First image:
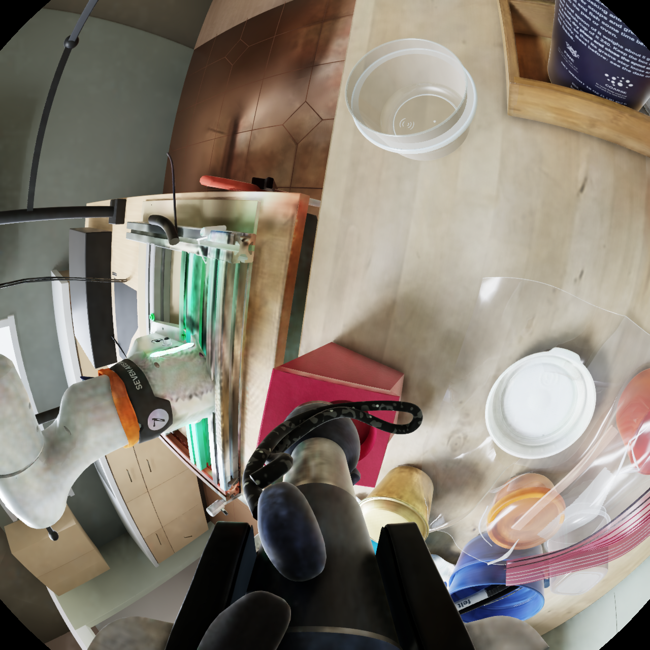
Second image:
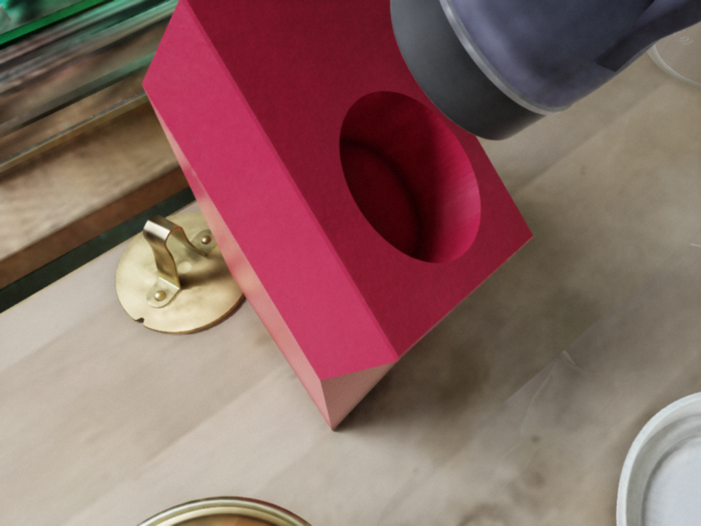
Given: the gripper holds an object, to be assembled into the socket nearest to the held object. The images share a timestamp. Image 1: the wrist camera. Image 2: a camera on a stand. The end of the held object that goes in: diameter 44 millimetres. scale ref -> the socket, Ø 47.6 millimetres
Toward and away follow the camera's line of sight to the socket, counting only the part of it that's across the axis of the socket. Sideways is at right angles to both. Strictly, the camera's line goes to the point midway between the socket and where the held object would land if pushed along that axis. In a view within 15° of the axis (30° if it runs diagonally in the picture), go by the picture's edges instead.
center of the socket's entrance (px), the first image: (342, 433)
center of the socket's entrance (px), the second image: (417, 174)
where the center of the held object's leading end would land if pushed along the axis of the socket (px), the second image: (391, 114)
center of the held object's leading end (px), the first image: (318, 434)

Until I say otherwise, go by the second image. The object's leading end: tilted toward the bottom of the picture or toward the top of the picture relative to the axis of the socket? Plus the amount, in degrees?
up, 1°
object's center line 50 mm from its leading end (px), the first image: (318, 466)
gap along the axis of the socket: 25 mm
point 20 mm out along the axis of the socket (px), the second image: (475, 135)
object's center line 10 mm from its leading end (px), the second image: (497, 25)
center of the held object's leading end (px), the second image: (461, 55)
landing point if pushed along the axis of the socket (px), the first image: (318, 424)
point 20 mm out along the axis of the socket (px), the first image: (344, 442)
